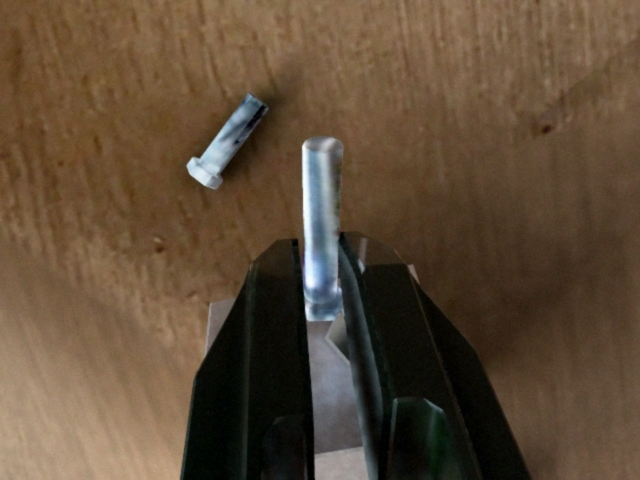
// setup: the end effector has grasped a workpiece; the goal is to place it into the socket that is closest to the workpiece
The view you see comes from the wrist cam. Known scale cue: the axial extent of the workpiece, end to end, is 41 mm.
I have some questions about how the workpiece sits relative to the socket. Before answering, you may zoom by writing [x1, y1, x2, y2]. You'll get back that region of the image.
[170, 100, 450, 380]
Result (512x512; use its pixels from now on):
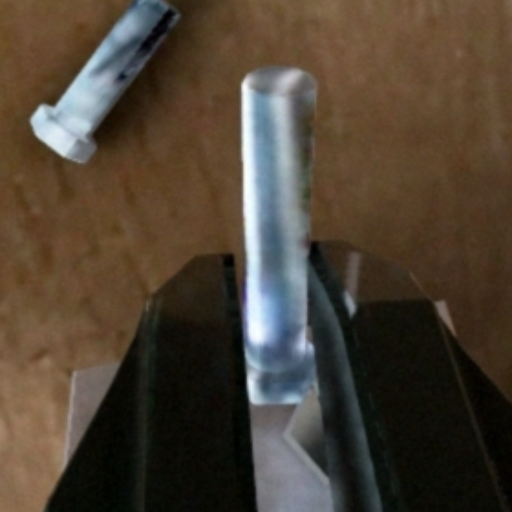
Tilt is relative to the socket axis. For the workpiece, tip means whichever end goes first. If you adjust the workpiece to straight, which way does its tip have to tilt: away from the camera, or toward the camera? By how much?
Away from the camera, 7 degrees
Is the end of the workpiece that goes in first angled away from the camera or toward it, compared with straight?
toward
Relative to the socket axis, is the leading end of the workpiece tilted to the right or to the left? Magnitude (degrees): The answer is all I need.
Left, 13 degrees
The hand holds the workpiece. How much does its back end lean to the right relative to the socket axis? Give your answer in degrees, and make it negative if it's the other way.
13
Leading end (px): [274, 377]
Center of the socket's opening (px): [351, 423]
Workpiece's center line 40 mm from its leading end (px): [281, 86]
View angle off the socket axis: 35 degrees
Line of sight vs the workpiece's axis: 47 degrees
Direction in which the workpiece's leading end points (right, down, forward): [-0.02, 0.82, 0.57]
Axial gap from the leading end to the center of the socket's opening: 12.4 mm
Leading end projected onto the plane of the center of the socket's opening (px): [291, 433]
